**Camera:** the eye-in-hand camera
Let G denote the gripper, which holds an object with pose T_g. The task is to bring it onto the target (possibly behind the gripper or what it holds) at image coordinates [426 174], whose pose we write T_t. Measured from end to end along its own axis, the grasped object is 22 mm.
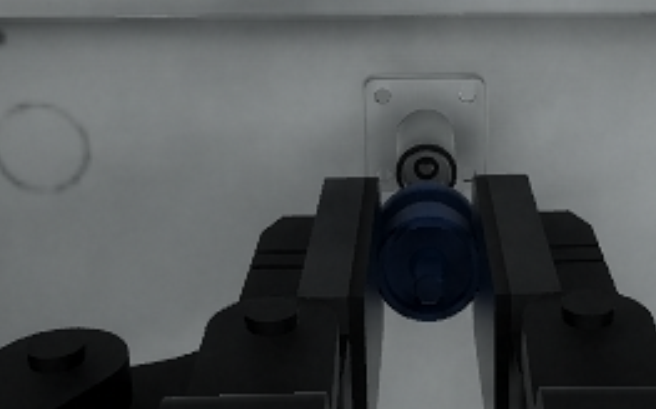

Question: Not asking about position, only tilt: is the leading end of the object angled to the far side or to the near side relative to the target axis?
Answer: Far side
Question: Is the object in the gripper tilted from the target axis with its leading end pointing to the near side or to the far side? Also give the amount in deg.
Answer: 8 deg to the far side
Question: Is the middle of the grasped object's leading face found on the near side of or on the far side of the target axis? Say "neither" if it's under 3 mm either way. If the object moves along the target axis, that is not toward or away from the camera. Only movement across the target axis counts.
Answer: Far side
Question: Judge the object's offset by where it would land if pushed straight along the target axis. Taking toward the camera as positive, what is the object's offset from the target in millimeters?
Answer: -5.3 mm
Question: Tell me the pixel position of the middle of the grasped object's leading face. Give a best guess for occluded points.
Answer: (427, 234)
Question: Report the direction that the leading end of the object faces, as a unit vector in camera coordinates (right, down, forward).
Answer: [-0.02, -0.21, 0.98]
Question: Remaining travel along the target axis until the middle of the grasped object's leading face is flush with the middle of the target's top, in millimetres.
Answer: 7.9 mm
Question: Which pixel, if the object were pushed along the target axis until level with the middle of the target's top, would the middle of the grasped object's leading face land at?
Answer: (426, 210)
